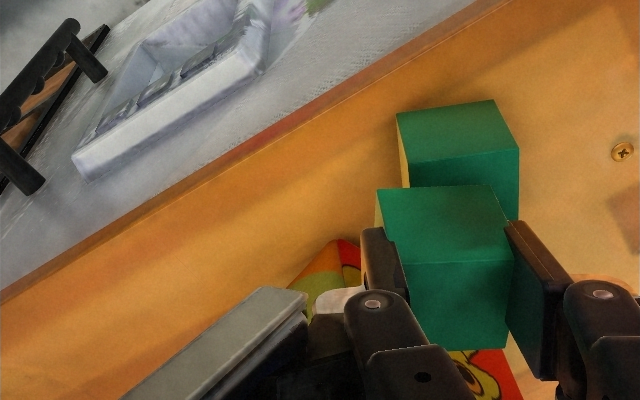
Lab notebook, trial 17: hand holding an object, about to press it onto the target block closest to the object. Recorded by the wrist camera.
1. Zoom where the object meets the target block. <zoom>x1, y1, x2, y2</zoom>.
<zoom>180, 0, 560, 380</zoom>
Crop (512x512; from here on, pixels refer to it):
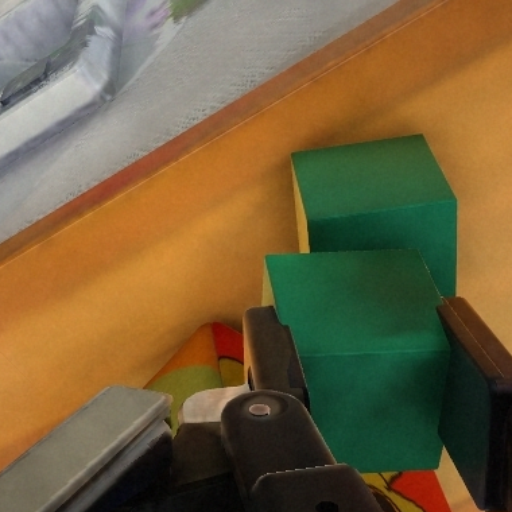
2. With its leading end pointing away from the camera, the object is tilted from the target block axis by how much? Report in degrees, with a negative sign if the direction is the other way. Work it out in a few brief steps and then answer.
Leading end at (334, 311)
20 mm back along its center line: (356, 380)
If it were straight, that would be at (351, 378)
The difference has a component of 3.6 px away from the camera
At about 4.21 px/mm, that's 3.6 / 4.21 = 0.9 mm
Its rear end leans asin(0.9 / 20) = 3° that way, so its leading end points towards the camera
So: -3
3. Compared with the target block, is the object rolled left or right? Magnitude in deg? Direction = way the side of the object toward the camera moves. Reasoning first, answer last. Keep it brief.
Across its leading end, its midline runs from (260, 314) to (408, 308)
Matched to the target block, that would run from (261, 323) to (408, 299)
So it's rolled about 8° right
So: Right, 8°
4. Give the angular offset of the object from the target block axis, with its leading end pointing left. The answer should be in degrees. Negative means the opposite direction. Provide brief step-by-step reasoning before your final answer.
Leading end at (334, 311)
20 mm back along its center line: (356, 380)
If it were straight, that would be at (351, 378)
The difference has a component of 3.4 px right
At about 5.64 px/mm, that's 3.4 / 5.64 = 0.6 mm
Its rear end leans asin(0.6 / 20) = 2° that way, so its leading end points left
So: 2
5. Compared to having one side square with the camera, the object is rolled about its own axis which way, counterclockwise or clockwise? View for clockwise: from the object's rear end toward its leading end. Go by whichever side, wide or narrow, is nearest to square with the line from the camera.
Clockwise
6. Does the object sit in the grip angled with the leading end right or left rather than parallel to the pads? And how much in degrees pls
Left, 2°
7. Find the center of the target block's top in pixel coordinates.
(384, 271)
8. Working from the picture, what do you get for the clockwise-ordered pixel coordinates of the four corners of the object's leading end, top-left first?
(264, 253), (418, 247), (398, 364), (257, 370)
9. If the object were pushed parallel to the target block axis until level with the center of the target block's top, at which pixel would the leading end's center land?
(328, 287)
